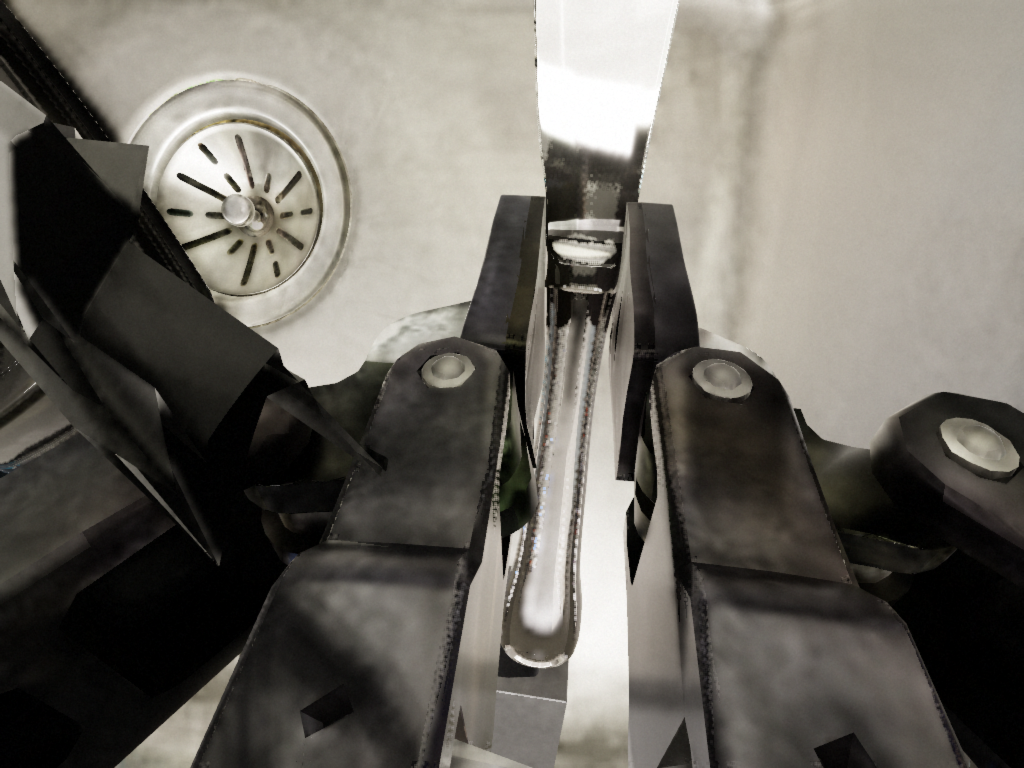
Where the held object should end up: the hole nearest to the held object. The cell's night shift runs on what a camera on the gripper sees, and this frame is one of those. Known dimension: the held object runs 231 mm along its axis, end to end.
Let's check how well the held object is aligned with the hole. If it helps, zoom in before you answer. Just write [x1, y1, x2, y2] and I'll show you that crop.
[320, 318, 770, 768]
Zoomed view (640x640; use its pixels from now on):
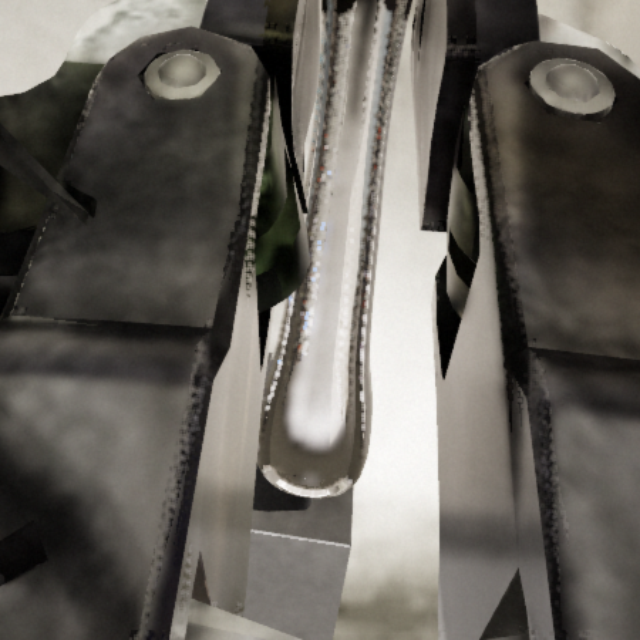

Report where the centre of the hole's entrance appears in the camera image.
[259, 480]

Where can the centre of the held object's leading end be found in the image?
[306, 480]

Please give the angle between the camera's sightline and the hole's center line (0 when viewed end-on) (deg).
32°

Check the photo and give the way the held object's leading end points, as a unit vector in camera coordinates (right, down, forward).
[-0.05, 0.83, 0.55]

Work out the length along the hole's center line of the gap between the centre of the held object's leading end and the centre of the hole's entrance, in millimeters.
20.3 mm

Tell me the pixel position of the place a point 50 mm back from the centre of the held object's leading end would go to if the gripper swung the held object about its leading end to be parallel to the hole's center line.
[331, 294]

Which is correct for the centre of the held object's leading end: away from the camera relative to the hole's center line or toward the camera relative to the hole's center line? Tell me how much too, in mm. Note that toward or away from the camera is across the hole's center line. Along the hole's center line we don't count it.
Toward, 11.4 mm

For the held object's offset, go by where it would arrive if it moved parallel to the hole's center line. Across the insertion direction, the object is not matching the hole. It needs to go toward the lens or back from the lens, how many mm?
Back from the lens, 11.4 mm.

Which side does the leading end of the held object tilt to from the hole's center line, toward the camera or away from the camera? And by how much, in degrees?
Away, 1°

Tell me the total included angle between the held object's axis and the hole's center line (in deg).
1°
